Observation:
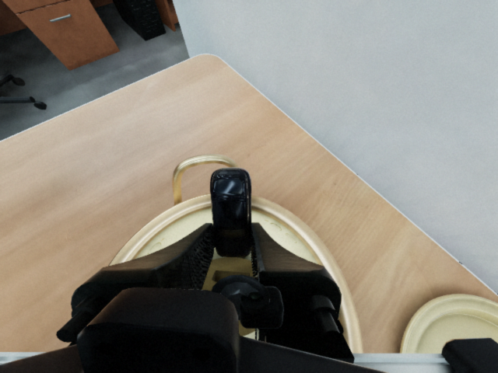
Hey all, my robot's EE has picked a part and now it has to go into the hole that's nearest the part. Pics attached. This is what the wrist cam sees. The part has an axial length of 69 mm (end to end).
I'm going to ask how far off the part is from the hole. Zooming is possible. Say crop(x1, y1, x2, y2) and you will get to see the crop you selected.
crop(140, 130, 320, 310)
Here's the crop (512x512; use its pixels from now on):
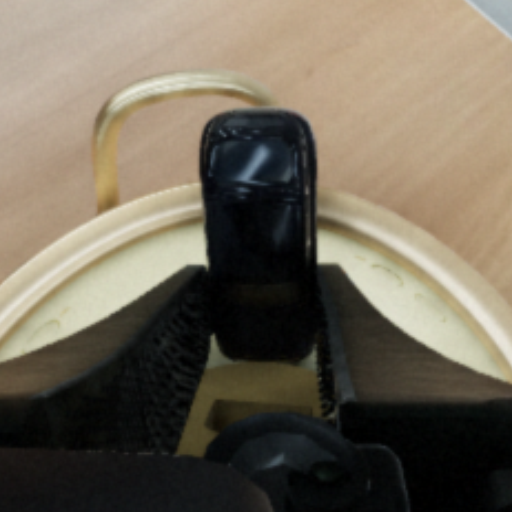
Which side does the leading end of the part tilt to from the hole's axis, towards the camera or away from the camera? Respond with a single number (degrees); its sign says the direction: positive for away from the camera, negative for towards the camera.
11.2
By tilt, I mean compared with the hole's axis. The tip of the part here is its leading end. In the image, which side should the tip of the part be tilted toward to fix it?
Left
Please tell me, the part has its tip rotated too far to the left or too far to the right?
Too far to the right.
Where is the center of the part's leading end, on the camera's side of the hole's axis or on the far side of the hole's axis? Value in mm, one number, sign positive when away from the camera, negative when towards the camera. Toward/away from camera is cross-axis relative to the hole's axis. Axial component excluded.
-0.2
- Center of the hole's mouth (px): (260, 418)
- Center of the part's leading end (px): (268, 356)
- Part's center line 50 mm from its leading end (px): (261, 182)
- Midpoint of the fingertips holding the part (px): (264, 289)
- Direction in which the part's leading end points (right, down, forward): [0.01, 0.97, 0.25]
